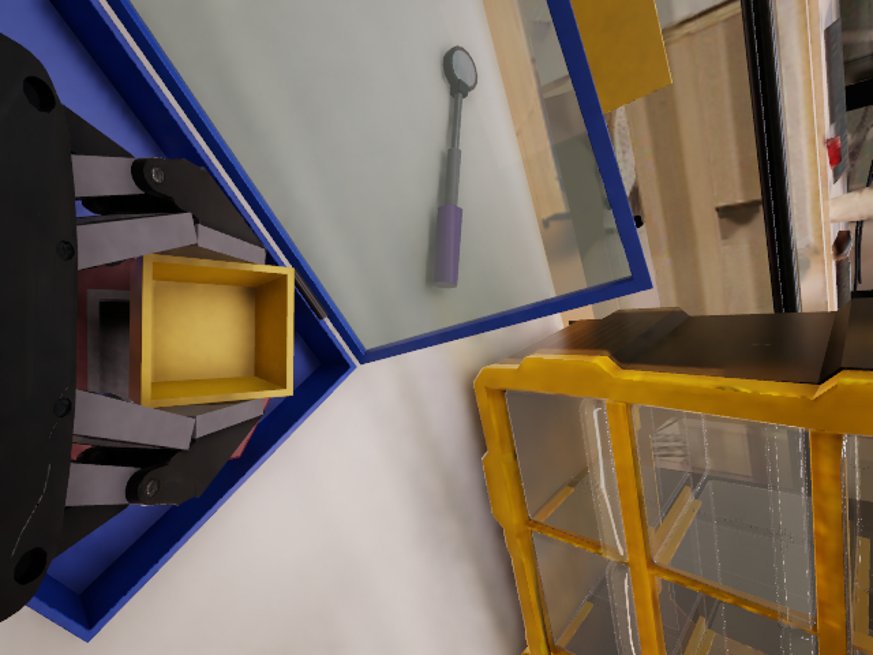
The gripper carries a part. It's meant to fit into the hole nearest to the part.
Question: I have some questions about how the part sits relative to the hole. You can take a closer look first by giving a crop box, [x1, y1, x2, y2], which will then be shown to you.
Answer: [0, 190, 310, 500]
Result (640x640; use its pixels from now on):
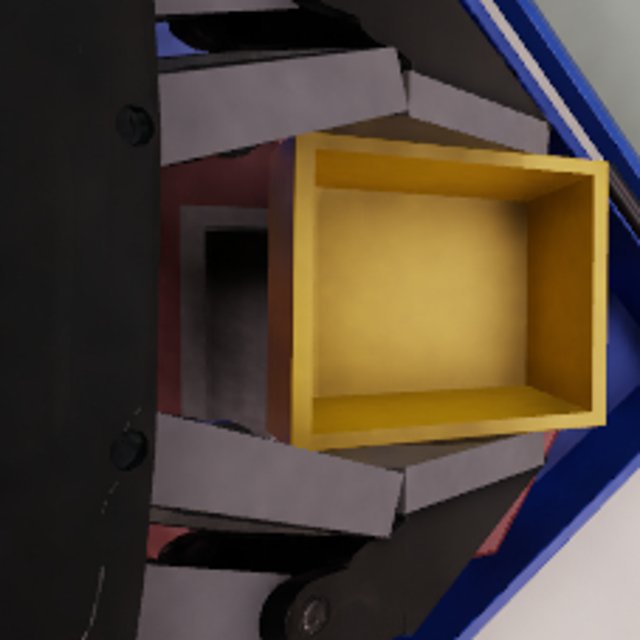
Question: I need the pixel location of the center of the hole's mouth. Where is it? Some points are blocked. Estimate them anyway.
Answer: x=358, y=352
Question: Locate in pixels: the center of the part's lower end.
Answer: x=421, y=292
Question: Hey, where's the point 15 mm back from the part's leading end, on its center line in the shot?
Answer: x=444, y=292
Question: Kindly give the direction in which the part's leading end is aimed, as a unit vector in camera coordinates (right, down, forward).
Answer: [-0.65, 0.01, 0.76]
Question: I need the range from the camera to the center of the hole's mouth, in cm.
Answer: 21.0 cm
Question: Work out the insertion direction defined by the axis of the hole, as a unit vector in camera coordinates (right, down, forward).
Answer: [-0.70, 0.01, 0.71]
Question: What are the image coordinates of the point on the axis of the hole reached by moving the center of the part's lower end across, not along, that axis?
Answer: x=397, y=358
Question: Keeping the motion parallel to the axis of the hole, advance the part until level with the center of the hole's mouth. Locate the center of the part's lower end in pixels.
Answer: x=381, y=293
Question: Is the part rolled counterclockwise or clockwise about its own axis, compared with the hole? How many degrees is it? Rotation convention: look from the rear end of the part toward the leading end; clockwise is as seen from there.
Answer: 1° clockwise
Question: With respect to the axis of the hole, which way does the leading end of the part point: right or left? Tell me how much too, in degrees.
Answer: 4° right
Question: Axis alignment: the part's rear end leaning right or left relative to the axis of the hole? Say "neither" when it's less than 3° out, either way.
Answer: Left
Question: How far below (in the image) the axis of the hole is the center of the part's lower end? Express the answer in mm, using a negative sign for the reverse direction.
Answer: -11.6
